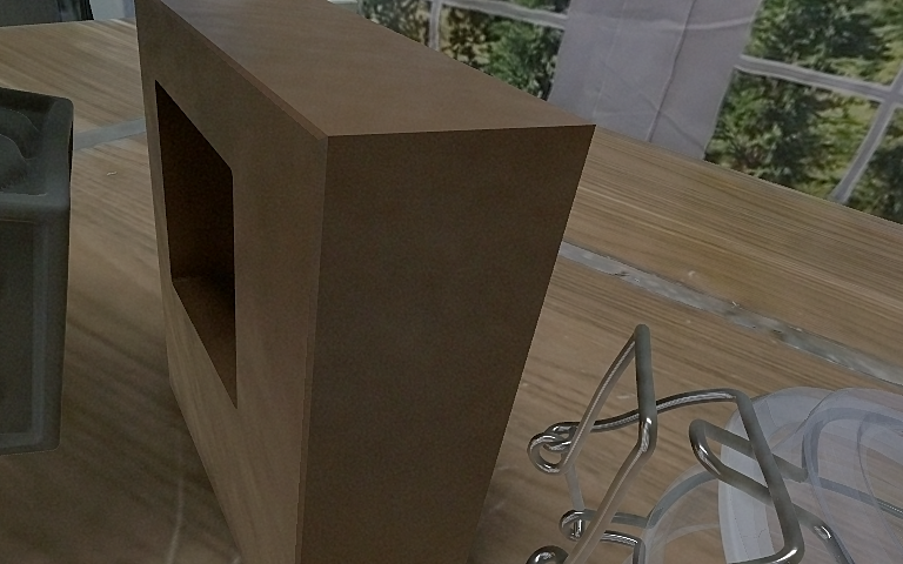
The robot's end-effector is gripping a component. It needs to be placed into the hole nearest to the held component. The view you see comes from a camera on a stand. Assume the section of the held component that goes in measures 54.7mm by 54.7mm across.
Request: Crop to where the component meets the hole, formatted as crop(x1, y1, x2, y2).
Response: crop(0, 14, 550, 564)
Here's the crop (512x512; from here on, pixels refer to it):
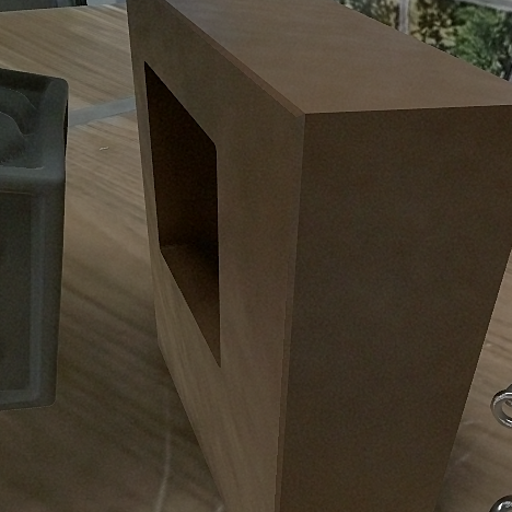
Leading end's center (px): (63,233)
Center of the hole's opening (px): (181,210)
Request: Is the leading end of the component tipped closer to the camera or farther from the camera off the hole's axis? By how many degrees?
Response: 1.9 deg closer
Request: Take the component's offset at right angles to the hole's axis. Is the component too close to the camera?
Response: No.
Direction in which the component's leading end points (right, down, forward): [0.84, 0.03, 0.54]
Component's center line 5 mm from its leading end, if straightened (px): (37,236)
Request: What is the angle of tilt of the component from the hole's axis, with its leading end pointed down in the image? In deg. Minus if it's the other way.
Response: +12.0
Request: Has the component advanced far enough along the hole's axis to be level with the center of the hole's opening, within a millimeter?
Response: No
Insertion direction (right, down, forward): [0.81, -0.18, 0.56]
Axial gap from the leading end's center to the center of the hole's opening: 24.0 mm
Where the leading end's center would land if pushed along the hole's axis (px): (175,217)
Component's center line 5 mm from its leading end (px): (37,232)
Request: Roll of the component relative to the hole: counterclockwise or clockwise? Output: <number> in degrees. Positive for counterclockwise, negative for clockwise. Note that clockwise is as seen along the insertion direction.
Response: -1.4
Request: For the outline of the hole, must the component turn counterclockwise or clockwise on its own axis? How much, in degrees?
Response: 1.4 deg counterclockwise
